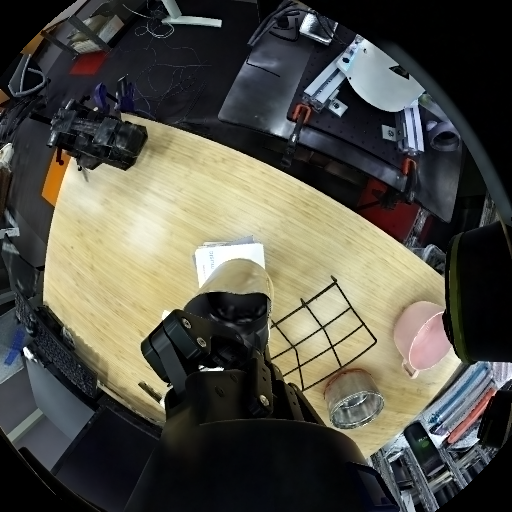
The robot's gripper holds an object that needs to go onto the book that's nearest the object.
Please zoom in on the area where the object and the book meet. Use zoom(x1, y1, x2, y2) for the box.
zoom(140, 200, 320, 380)
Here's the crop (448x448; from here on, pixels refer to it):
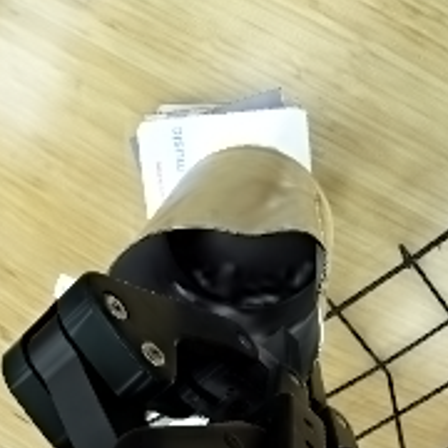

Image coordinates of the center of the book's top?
x=225, y=191

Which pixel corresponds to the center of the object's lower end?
x=247, y=229

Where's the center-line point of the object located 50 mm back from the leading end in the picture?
x=226, y=276

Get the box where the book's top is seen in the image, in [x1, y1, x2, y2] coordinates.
[135, 106, 318, 265]

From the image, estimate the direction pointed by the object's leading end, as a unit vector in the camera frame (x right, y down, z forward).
[0.07, -0.17, 0.98]

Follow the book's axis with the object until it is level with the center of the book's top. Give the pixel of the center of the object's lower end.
x=266, y=189

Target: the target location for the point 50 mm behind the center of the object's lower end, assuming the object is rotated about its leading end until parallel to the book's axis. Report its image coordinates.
x=225, y=272

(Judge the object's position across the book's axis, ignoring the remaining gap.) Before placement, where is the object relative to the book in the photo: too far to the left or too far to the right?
It's too far to the right.
